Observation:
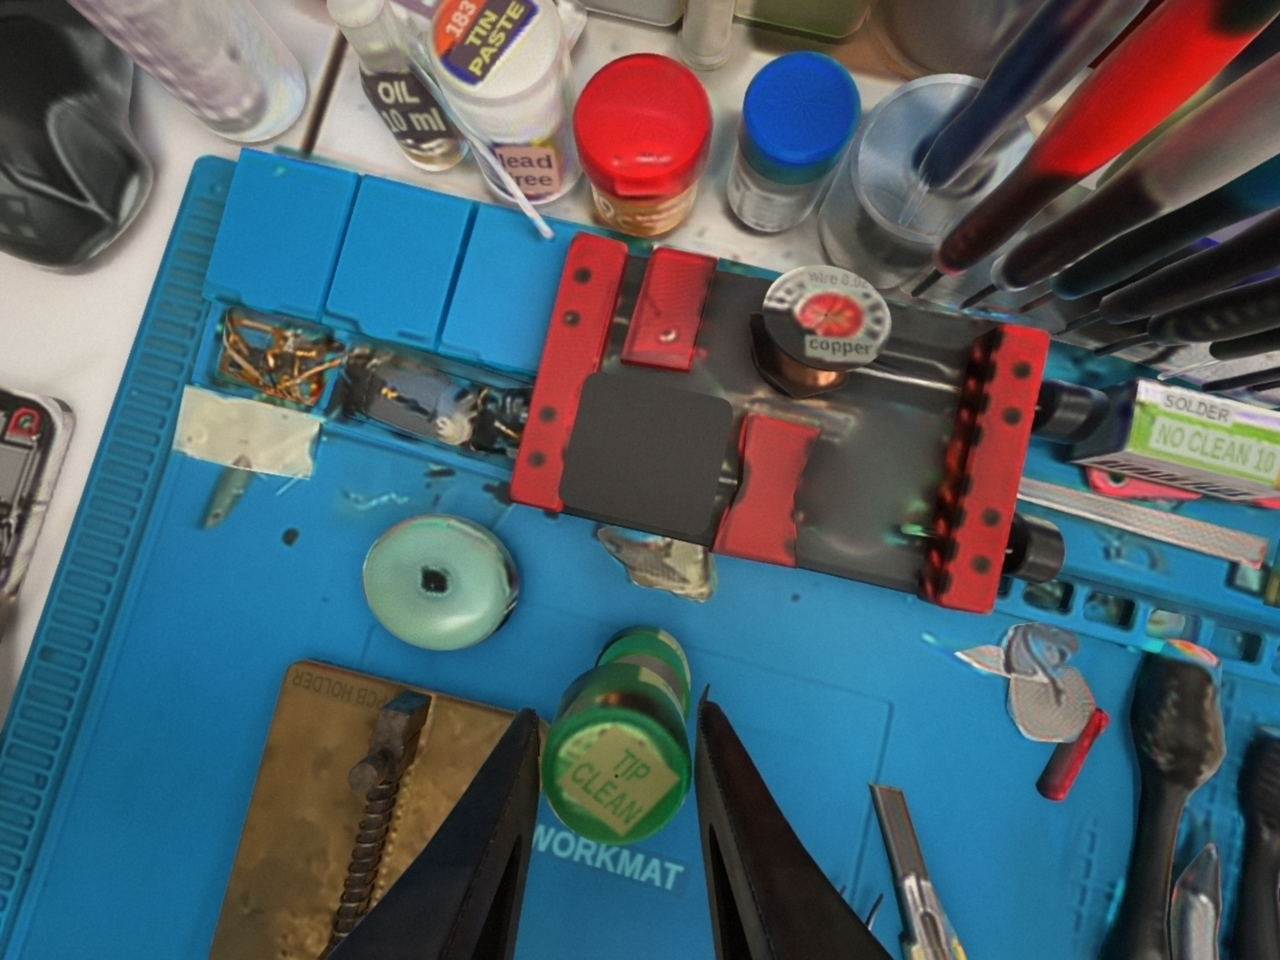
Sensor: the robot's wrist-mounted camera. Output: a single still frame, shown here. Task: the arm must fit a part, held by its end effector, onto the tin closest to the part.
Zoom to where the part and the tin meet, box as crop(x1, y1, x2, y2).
crop(500, 580, 750, 830)
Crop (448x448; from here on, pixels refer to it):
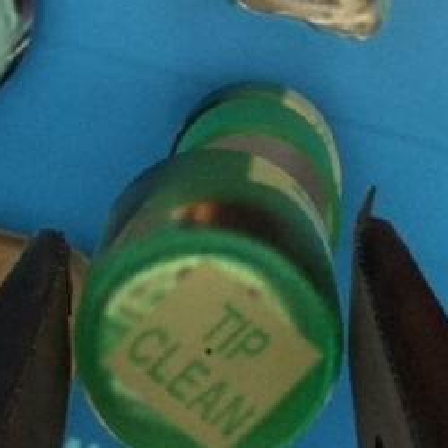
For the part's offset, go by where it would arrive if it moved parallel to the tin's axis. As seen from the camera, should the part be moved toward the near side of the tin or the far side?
near
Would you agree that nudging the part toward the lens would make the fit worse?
No
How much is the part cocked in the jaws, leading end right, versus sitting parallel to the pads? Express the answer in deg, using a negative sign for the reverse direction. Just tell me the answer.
-0.3
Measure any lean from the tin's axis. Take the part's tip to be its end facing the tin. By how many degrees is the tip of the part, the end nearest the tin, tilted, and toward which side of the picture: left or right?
3.3° to the left
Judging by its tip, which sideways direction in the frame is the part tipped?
Left
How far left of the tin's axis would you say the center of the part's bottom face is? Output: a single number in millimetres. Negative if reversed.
4
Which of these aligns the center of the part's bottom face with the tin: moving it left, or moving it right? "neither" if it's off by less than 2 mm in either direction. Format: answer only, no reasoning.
Right
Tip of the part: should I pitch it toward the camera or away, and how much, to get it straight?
Away, 4.0°
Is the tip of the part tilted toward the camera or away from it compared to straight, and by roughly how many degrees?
Toward the camera, 4.0°
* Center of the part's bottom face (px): (213, 264)
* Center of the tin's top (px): (250, 216)
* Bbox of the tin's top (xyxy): [158, 122, 342, 312]
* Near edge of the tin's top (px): (261, 123)
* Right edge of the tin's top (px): (342, 229)
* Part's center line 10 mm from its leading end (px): (210, 311)
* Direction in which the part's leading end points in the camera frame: [-0.02, -0.01, 1.00]
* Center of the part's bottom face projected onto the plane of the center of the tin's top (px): (220, 220)
